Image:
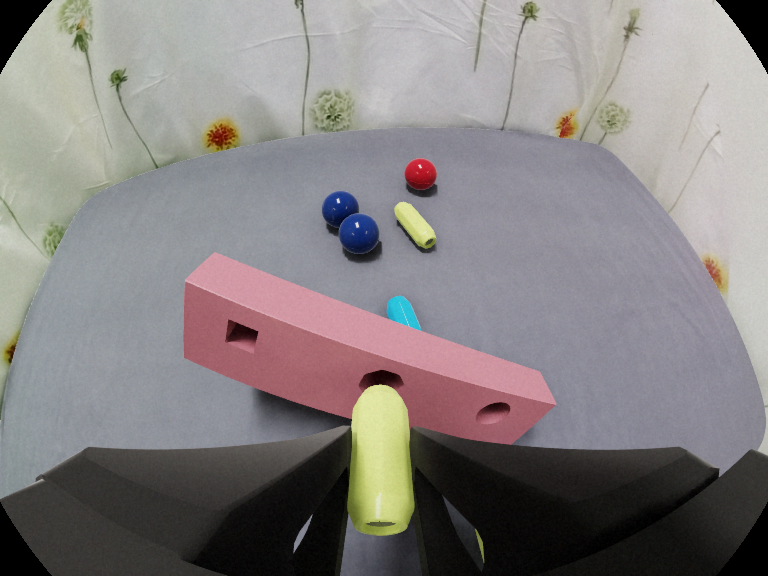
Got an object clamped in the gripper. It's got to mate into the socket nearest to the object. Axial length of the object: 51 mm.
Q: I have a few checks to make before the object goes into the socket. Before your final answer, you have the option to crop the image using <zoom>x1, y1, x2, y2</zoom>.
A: <zoom>160, 236, 500, 576</zoom>
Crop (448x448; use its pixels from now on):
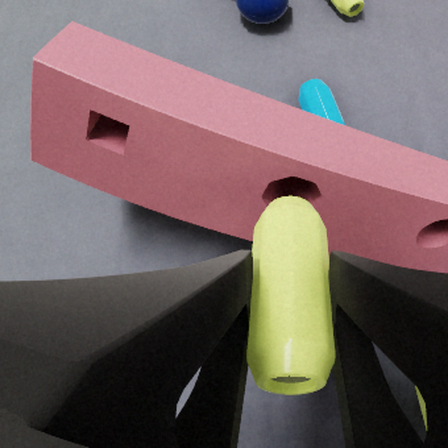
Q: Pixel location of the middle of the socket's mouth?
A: (292, 197)
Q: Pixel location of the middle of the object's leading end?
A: (290, 212)
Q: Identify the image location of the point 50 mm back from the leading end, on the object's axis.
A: (290, 379)
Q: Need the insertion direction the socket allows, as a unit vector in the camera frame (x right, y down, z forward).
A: [-0.01, -0.49, 0.87]
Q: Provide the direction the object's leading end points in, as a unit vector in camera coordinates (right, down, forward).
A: [-0.01, -0.40, 0.91]
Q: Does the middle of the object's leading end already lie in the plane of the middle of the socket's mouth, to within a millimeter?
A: no
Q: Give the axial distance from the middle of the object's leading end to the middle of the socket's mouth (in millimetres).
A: 15.8 mm
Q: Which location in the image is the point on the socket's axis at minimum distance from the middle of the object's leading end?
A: (292, 235)
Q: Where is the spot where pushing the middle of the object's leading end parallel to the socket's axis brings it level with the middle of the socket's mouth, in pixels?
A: (290, 174)
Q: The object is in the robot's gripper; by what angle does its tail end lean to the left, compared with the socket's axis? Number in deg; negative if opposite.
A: 0
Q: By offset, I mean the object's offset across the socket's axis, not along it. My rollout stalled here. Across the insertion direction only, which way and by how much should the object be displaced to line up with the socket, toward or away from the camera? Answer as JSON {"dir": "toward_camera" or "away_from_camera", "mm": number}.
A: {"dir": "away_from_camera", "mm": 11.0}
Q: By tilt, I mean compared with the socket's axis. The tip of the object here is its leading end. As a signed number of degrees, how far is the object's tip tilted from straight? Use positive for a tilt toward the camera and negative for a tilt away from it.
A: -6°
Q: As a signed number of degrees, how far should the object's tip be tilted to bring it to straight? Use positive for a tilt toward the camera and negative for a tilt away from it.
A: +6°
